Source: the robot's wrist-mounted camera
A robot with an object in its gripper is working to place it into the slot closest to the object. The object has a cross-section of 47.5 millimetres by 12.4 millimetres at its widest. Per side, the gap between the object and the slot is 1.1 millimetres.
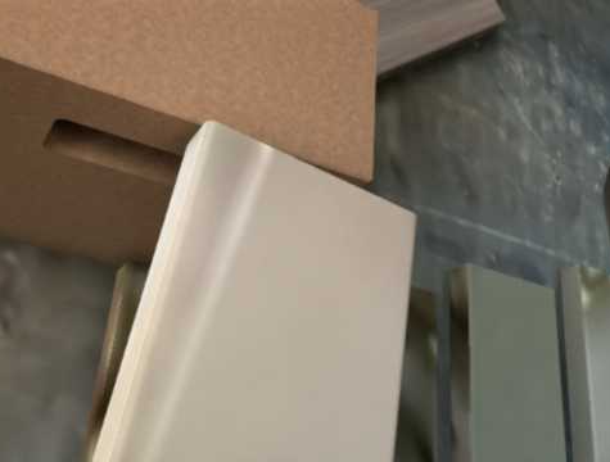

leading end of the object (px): (306, 182)
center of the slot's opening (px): (168, 169)
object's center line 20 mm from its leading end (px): (288, 272)
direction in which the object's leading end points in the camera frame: [0.15, -0.86, 0.49]
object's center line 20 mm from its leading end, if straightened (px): (299, 277)
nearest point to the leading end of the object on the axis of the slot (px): (165, 191)
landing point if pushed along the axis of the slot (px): (307, 159)

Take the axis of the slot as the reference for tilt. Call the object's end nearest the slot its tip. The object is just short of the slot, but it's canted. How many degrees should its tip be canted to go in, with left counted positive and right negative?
+6°

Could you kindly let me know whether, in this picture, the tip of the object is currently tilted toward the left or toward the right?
The tip is tilted toward the right.

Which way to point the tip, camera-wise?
Toward the camera.

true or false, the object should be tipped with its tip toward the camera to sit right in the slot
true

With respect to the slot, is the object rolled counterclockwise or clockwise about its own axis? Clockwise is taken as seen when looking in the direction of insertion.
counterclockwise

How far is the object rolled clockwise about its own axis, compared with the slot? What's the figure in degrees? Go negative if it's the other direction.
-2

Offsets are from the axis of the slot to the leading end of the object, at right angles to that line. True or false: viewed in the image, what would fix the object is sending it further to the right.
False

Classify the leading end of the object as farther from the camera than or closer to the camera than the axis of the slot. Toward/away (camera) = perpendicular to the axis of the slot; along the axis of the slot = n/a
closer

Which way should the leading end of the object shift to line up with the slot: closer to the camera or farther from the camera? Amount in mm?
12 mm farther
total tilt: 9 deg
